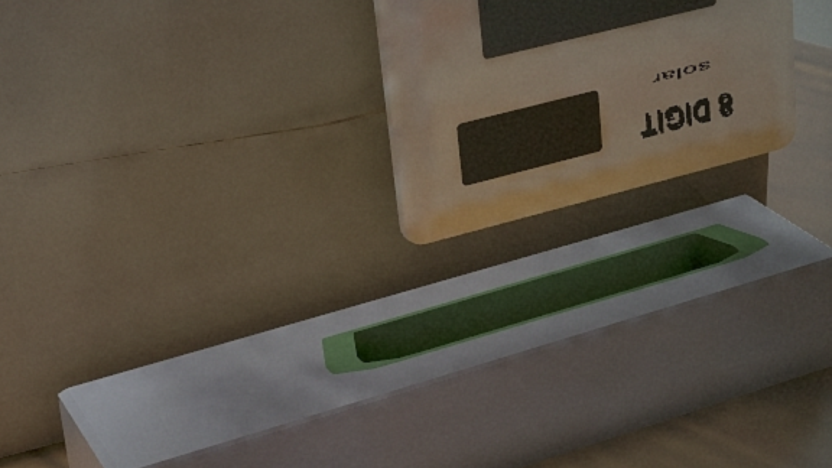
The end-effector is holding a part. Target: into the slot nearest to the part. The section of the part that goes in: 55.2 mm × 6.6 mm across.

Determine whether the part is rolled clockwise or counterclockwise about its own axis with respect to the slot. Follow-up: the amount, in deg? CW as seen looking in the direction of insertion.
clockwise, 1°
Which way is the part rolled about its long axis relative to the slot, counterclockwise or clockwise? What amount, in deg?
clockwise, 1°
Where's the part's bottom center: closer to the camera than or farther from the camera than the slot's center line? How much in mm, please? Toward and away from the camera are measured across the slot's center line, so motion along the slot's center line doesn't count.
closer, 8.0 mm
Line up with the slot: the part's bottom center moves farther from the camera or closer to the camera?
farther
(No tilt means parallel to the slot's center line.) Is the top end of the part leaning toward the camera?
No
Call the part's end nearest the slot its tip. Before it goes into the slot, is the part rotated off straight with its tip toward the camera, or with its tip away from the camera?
It's rotated with its tip toward the camera.
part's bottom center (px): (601, 192)
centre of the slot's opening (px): (546, 294)
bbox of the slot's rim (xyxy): [353, 235, 734, 359]
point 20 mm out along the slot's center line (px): (547, 159)
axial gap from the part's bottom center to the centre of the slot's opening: 19.3 mm
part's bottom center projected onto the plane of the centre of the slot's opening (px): (599, 326)
